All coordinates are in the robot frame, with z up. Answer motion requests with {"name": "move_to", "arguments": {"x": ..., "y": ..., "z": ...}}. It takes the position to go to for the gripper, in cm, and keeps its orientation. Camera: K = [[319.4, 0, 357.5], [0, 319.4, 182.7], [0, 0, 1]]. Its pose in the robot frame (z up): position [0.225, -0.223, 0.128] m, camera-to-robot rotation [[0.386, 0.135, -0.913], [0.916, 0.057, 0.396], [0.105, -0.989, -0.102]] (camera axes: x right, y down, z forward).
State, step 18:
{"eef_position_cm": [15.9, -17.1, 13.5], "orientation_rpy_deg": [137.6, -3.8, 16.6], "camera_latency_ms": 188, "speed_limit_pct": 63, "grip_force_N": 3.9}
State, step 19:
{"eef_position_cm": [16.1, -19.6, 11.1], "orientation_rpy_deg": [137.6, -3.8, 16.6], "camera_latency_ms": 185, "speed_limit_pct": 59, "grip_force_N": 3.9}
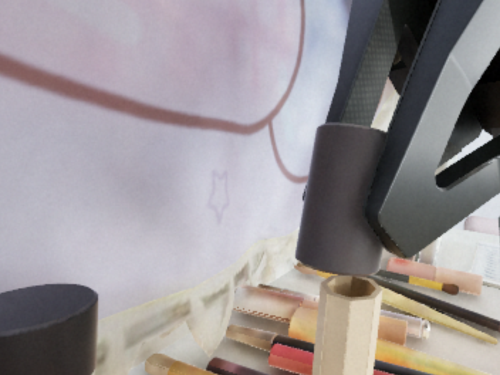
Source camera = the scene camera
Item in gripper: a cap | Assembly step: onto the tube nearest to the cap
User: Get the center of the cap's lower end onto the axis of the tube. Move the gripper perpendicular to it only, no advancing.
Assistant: {"name": "move_to", "arguments": {"x": 15.9, "y": -19.1, "z": 11.1}}
